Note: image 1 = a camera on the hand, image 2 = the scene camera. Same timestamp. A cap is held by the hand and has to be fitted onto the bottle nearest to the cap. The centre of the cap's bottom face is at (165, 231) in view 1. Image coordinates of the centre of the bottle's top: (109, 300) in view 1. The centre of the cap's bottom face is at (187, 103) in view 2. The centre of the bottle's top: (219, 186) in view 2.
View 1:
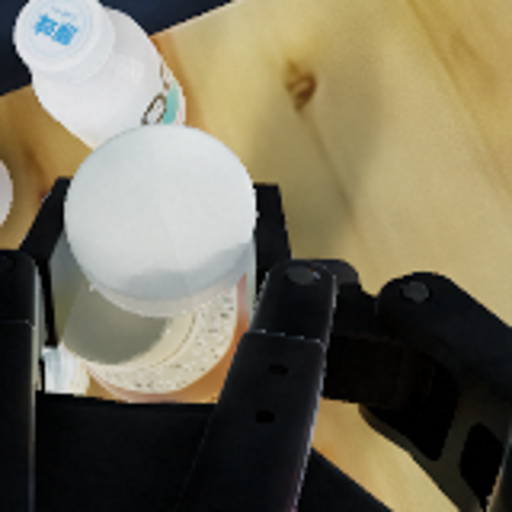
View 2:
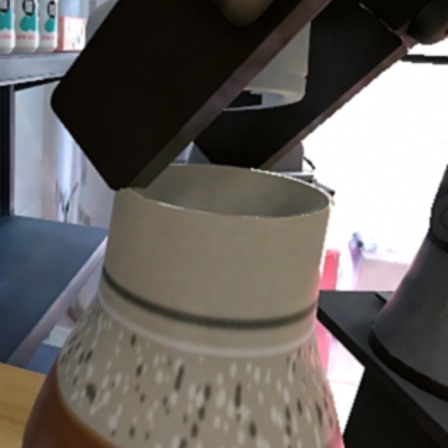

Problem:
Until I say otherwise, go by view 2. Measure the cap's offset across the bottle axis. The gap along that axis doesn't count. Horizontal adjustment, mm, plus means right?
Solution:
7.3 mm

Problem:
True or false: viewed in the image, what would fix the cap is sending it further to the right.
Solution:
True

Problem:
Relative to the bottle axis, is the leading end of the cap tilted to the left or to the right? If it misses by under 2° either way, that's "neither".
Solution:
right

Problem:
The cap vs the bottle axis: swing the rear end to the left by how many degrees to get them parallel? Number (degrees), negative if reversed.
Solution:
-5

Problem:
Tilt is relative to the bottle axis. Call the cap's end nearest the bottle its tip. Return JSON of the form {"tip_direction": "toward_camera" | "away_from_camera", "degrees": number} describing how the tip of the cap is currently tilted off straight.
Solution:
{"tip_direction": "toward_camera", "degrees": 12}

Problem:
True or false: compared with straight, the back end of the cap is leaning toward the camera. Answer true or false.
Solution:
false

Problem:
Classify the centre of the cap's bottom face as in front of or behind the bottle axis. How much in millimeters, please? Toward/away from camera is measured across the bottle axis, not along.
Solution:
20.0 mm behind

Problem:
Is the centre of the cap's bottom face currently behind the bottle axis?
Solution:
yes
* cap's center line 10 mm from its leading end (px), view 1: (161, 216)
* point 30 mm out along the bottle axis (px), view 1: (61, 290)
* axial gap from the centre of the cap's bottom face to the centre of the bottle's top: 10.1 mm
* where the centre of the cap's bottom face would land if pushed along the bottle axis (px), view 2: (179, 157)
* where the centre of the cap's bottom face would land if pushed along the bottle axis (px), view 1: (175, 237)

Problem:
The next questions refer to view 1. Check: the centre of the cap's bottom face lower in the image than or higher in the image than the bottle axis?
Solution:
higher

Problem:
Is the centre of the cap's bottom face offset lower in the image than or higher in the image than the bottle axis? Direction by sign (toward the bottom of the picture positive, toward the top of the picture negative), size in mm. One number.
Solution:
-19.1
